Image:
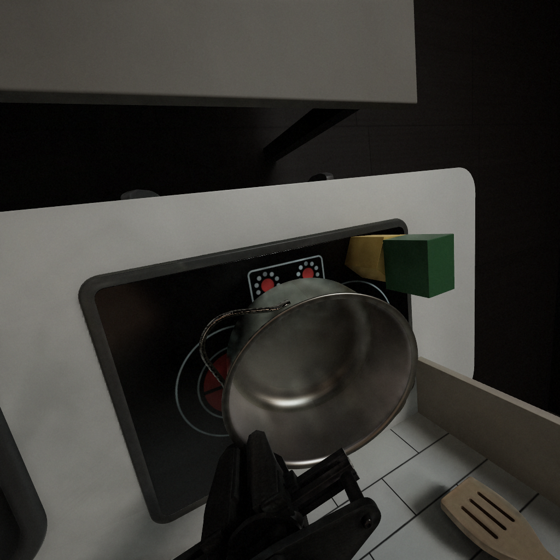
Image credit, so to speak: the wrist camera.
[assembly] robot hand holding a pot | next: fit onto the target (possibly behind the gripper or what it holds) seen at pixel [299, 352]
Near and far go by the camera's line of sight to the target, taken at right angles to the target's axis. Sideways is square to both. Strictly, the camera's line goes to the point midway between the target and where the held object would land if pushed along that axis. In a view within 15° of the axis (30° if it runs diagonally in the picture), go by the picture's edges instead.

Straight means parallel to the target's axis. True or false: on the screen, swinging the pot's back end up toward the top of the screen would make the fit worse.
False
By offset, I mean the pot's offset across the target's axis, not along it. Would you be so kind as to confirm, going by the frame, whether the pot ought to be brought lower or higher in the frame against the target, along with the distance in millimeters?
Lower, 6.4 mm
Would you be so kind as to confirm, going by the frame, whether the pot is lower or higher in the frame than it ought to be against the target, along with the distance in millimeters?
Higher, 6.4 mm
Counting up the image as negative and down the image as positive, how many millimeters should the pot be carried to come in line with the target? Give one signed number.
+6.4 mm
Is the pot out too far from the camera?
No
